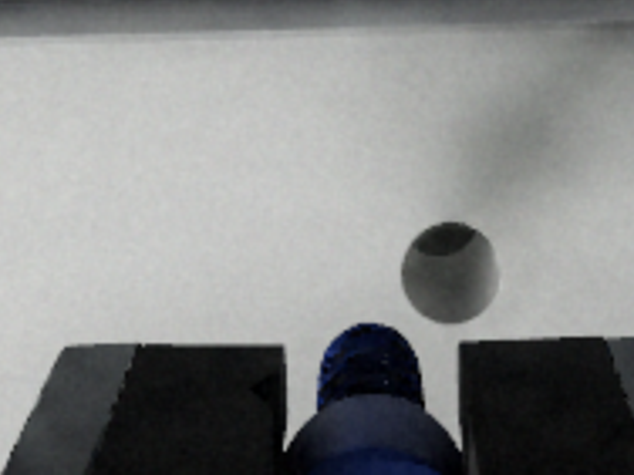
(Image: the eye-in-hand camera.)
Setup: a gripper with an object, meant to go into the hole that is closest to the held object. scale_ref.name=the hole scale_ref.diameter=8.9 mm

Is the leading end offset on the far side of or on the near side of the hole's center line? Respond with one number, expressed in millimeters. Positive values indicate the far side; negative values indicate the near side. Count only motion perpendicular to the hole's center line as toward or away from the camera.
1
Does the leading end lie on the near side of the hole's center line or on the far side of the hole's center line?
far side
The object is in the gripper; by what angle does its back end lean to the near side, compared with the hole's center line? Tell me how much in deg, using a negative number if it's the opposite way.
7
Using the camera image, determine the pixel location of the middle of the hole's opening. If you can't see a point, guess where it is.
[451, 273]
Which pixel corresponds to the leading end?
[369, 374]
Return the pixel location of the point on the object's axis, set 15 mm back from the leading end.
[371, 461]
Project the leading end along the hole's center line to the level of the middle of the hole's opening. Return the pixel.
[365, 301]
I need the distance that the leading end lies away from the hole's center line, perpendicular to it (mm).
8 mm
